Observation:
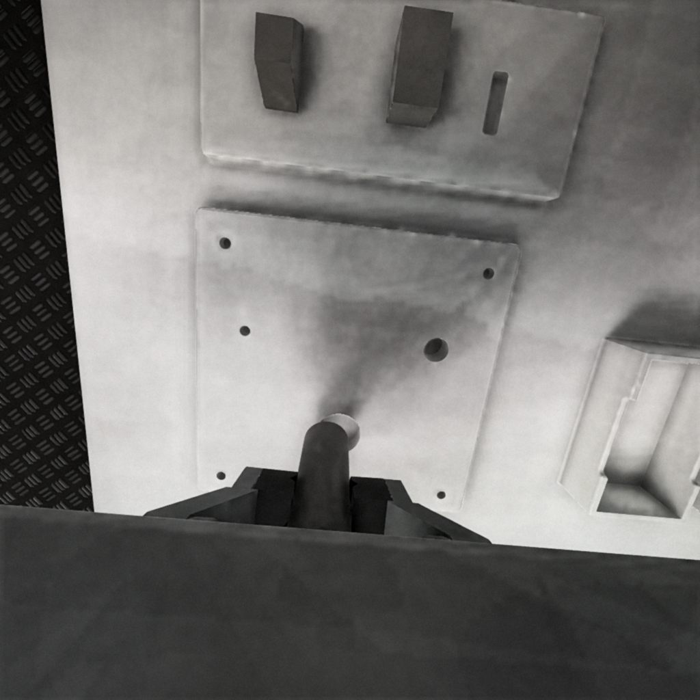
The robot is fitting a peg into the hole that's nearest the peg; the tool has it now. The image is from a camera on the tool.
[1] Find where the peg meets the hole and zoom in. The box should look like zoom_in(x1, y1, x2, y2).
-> zoom_in(220, 390, 400, 570)
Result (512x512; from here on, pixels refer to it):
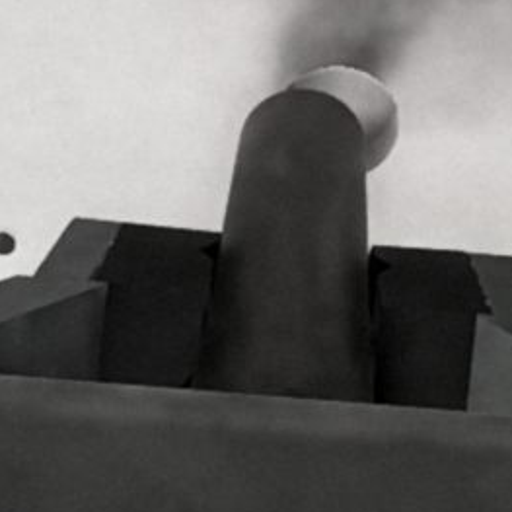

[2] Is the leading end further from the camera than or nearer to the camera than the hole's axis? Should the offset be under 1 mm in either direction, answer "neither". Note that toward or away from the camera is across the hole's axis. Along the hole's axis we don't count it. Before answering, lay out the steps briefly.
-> Leading end at [302, 143], hole at [336, 124]
Gap along the axis ≈ 9.8 mm
Pushed straight in, it lands at [306, 105]
Its miss has a component of 17.3 px nearer to the camera
Scale that way ≈ 6.54 px/mm
Offset = 17.3 / 6.54 = 2.6 mm
Answer: Nearer

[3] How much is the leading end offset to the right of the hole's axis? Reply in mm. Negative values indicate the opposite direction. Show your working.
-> Leading end at [302, 143], hole at [336, 124]
Gap along the axis ≈ 9.8 mm
Pushed straight in, it lands at [306, 105]
Its miss has a component of 32.0 px to the left
Scale that way ≈ 7.29 px/mm
Offset = 32.0 / 7.29 = 4.4 mm
Answer: -4.4

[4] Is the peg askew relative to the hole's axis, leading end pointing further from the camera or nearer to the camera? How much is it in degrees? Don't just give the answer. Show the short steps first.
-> If it were straight, the peg would be seen about 31° from end-on
It's seen about 32° from end-on
Its rear end leans 32 - 31 = 1° further from the camera, so its leading end points nearer to the camera
Answer: Nearer, 1°

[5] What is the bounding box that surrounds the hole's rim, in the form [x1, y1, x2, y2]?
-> [275, 67, 399, 179]

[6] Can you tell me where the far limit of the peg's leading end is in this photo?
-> [299, 197]

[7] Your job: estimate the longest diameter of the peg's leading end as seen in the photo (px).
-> 126 px

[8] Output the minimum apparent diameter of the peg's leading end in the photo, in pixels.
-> 110 px

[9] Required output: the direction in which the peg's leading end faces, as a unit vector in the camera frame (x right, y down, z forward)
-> [-0.02, -0.29, 0.96]

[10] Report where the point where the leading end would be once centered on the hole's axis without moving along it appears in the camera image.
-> [335, 163]

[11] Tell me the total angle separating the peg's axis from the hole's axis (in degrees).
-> 1°
